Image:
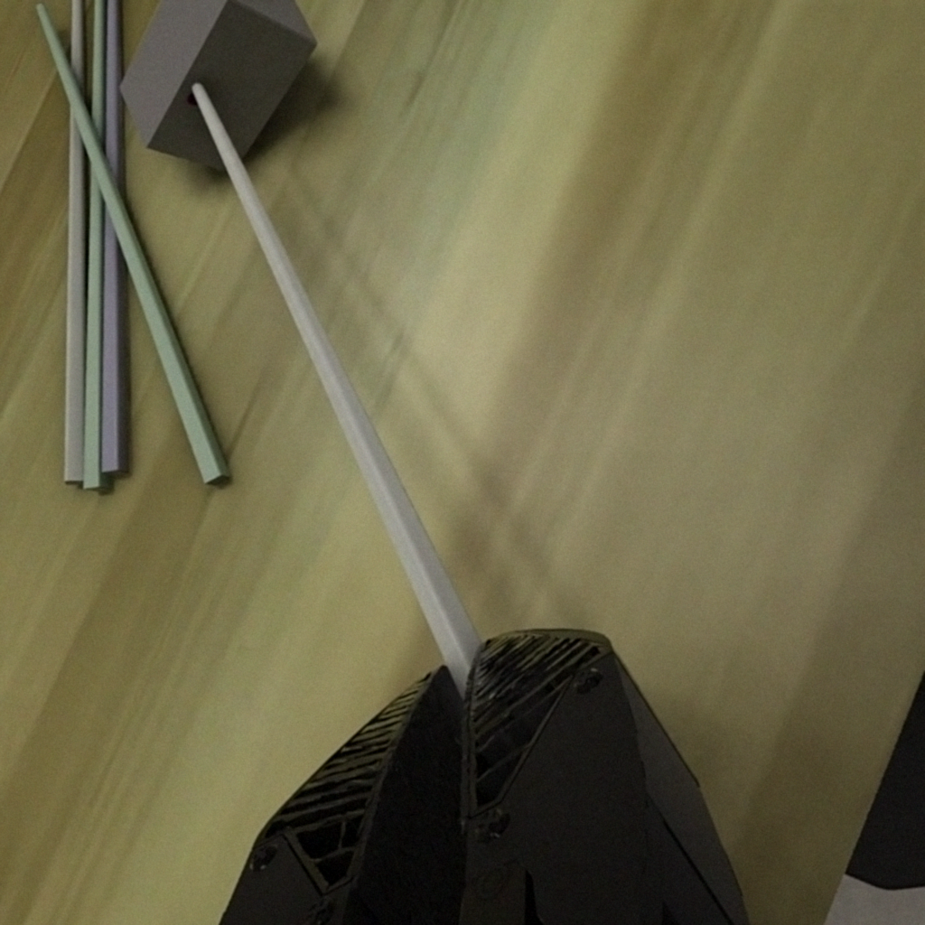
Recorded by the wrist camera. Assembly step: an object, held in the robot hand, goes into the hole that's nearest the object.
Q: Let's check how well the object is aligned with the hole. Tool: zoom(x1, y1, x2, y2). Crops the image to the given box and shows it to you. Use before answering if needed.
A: zoom(150, 40, 270, 160)
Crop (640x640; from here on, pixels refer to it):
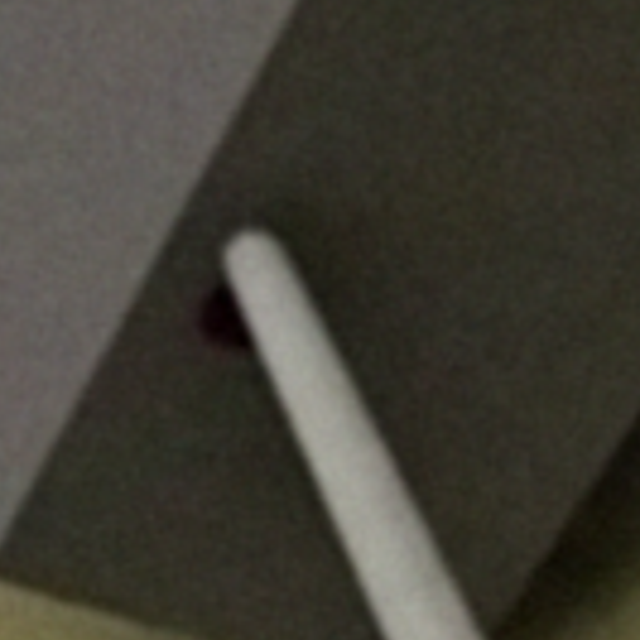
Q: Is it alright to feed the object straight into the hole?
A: No. Swing the object's back end 10° to the far side, pivoting on its leading end. Move the object 3 mm left and 5 mm to the far side. Then guide it straight in.
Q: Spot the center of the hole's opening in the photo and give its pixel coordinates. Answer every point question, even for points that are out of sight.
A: (239, 316)
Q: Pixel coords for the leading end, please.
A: (252, 253)
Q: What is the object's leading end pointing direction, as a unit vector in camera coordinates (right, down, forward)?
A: [-0.43, -0.80, 0.42]
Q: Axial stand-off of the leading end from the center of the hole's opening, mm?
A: 1 mm
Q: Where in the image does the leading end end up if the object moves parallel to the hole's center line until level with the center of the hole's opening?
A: (245, 238)
